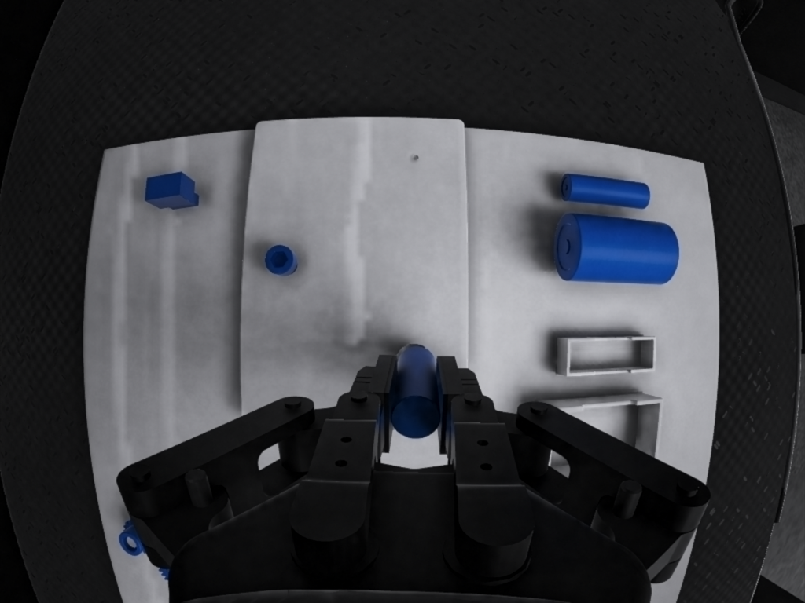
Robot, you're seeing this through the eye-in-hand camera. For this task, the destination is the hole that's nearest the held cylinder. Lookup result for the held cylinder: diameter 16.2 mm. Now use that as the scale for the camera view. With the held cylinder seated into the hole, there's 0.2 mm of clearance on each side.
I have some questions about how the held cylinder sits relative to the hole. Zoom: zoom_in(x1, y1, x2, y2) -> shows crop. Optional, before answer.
zoom_in(340, 300, 480, 440)
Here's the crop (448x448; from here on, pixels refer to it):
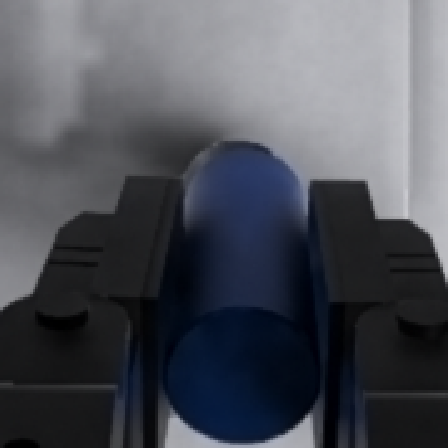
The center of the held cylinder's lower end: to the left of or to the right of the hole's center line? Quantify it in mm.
0.7 mm right
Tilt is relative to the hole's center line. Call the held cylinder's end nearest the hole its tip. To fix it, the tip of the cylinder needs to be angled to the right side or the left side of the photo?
It needs to be angled to the left side.
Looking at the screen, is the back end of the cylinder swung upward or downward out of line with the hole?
downward
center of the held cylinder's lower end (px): (245, 204)
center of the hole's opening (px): (238, 200)
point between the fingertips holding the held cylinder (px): (244, 276)
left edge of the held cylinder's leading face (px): (186, 203)
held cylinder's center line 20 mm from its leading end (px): (244, 264)
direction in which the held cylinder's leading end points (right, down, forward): [0.04, -0.22, 0.98]
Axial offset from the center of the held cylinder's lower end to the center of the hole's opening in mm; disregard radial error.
Unclear when looking along the axis: roughly 0 to 11 mm. A side view would help.
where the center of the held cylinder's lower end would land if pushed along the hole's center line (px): (242, 200)
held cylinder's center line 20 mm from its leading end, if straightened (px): (255, 219)
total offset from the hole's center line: 0.7 mm
